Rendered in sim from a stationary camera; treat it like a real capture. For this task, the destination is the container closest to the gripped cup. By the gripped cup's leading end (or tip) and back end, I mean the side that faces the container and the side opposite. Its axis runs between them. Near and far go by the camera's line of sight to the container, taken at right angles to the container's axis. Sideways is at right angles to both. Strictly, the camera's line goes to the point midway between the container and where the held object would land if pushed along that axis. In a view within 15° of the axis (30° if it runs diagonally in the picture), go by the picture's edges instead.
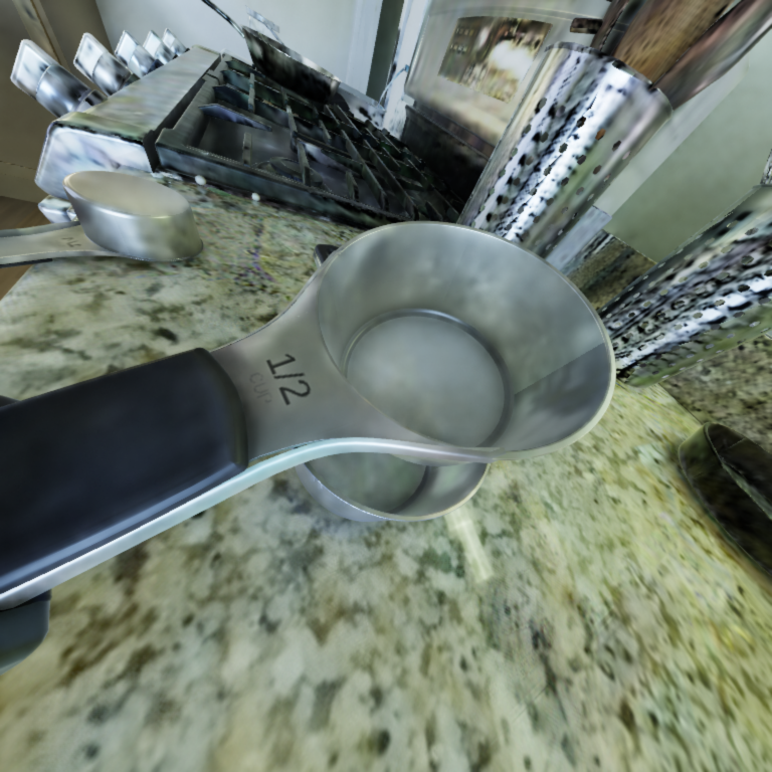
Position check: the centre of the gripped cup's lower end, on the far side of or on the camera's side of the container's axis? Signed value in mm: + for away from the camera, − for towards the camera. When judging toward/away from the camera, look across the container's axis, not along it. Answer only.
+5.2
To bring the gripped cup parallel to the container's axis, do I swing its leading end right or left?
left
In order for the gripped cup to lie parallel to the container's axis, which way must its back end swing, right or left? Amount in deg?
right, 6°
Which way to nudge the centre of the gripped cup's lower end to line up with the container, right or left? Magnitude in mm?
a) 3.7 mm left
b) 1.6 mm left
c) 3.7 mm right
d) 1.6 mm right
a
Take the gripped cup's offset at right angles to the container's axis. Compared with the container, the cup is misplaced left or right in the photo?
Right
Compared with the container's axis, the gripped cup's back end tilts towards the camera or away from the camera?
towards
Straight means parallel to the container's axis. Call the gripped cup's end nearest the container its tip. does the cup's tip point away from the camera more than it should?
yes
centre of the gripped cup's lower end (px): [426, 376]
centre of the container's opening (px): [399, 395]
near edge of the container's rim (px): [329, 484]
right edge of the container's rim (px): [487, 462]
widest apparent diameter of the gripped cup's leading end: 175 px
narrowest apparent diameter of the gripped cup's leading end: 146 px
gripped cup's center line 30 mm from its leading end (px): [458, 318]
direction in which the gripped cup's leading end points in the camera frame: [-0.11, 0.46, 0.88]
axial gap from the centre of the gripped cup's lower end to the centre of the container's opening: 12.2 mm
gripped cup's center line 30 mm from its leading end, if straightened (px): [478, 311]
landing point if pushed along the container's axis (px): [412, 393]
